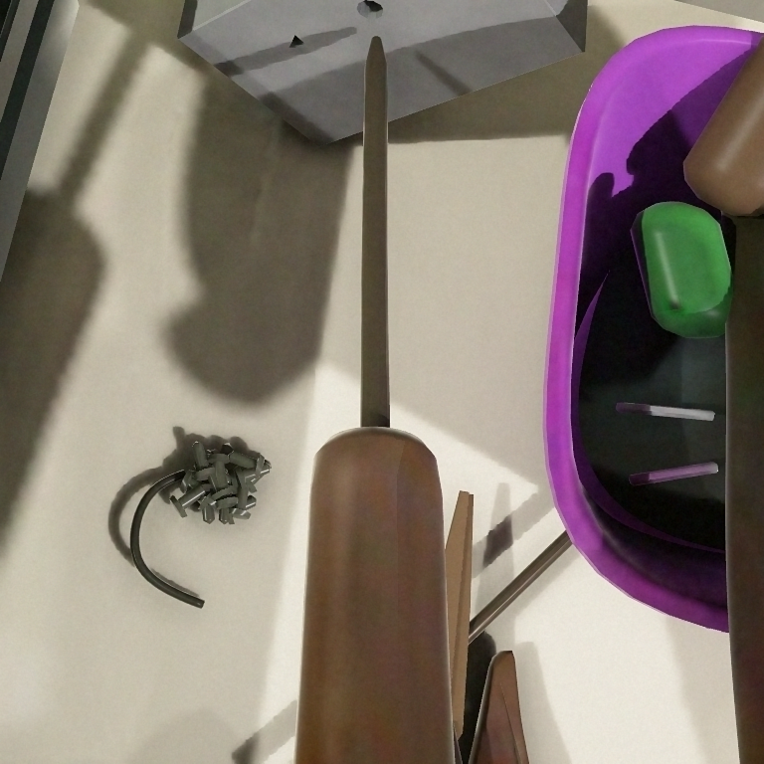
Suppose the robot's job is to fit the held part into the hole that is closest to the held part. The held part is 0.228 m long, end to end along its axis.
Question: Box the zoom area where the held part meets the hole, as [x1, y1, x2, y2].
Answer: [300, 0, 480, 180]
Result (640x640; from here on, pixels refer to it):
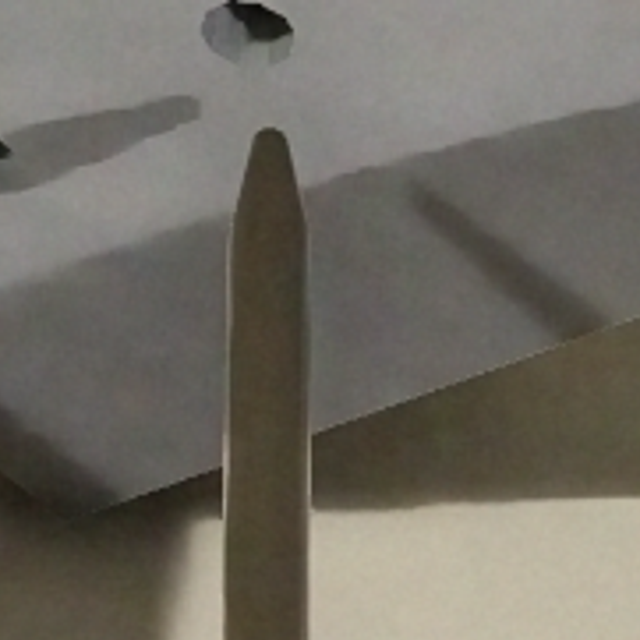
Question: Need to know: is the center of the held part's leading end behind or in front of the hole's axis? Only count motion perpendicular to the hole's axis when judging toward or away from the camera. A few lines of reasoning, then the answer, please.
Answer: Leading end at [270, 141], hole at [248, 34]
Gap along the axis ≈ 6.0 mm
Pushed straight in, it lands at [280, 68]
Its miss has a component of 28.0 px away from the viewer
Scale that way ≈ 10.33 px/mm
Offset = 28.0 / 10.33 = 2.7 mm
Answer: Behind
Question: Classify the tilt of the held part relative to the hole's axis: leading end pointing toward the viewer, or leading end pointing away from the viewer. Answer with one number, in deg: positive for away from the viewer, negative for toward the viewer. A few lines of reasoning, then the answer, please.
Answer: Leading end at [270, 141]
30 mm back along its center line: [268, 471]
If it were straight, that would be at [216, 526]
The difference has a component of 52.5 px toward the viewer
At about 8.82 px/mm, that's 52.5 / 8.82 = 6.0 mm
Its rear end leans asin(6.0 / 30) = 12° that way, so its leading end points away from the viewer
Answer: 12
